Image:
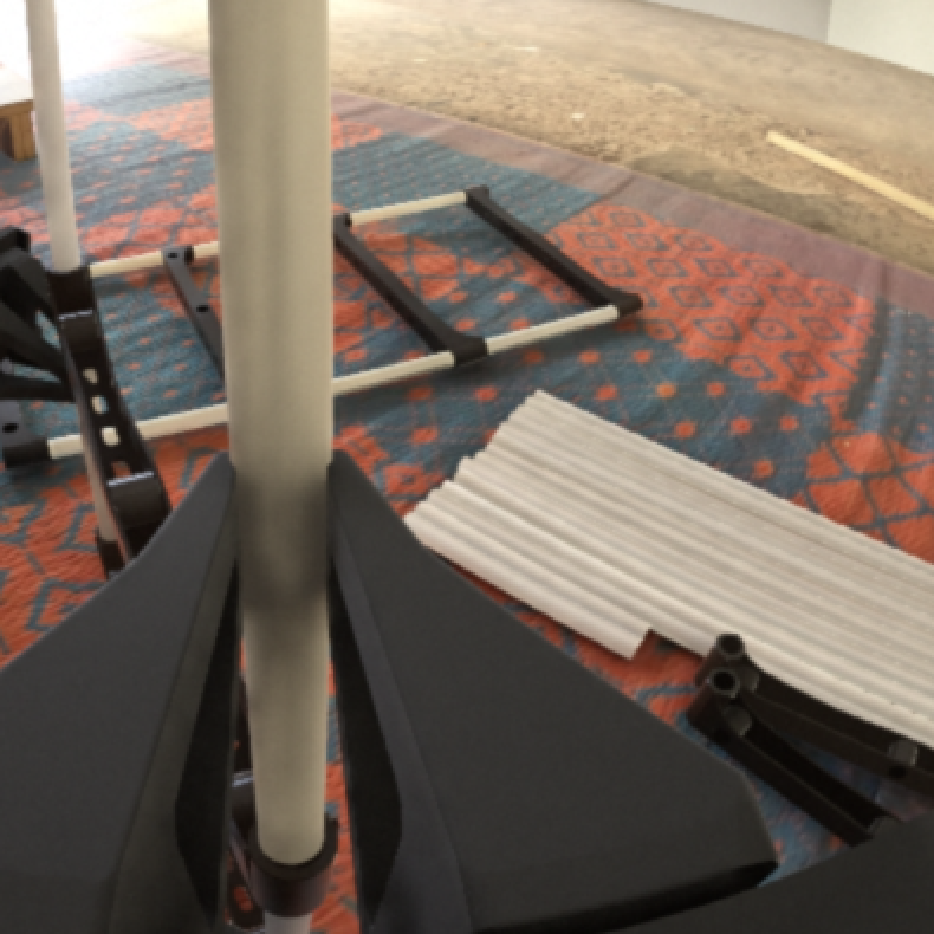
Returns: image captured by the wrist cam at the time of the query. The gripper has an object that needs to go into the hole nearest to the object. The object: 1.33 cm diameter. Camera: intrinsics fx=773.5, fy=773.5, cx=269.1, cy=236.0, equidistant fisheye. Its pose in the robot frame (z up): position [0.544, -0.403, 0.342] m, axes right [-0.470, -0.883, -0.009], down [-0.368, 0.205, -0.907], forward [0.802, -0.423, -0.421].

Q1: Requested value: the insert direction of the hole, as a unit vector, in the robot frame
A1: [0.00, 0.00, -1.00]
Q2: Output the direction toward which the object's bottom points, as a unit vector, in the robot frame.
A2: [-0.14, 0.05, -0.99]
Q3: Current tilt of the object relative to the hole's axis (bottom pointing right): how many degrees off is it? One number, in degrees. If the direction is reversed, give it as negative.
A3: 2
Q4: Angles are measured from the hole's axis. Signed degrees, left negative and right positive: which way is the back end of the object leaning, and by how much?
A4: -2°
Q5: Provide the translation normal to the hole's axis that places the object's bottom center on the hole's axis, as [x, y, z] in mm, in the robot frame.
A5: [-0.3, -0.3, 0.0]
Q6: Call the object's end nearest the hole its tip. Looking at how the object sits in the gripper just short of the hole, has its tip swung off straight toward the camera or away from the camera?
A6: Its tip has swung 9° toward the camera.
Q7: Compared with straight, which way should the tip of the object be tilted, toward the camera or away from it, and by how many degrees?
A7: Away from the camera, 9°
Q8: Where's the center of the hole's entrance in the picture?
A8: [293, 841]
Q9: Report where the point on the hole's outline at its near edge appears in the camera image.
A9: [291, 869]
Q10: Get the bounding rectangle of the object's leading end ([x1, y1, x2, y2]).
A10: [259, 813, 323, 864]
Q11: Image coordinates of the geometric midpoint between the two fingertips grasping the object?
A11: [282, 483]
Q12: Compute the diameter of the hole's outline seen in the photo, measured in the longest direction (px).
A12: 64 px
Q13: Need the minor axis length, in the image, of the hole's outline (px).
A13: 54 px
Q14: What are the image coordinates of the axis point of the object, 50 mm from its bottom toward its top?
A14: [287, 700]
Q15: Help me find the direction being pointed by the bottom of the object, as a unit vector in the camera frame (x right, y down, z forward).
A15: [0.03, 0.96, 0.28]
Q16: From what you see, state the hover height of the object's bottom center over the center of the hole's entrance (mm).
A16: 1.7 mm
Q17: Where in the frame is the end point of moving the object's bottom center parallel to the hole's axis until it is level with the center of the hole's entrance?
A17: [291, 840]
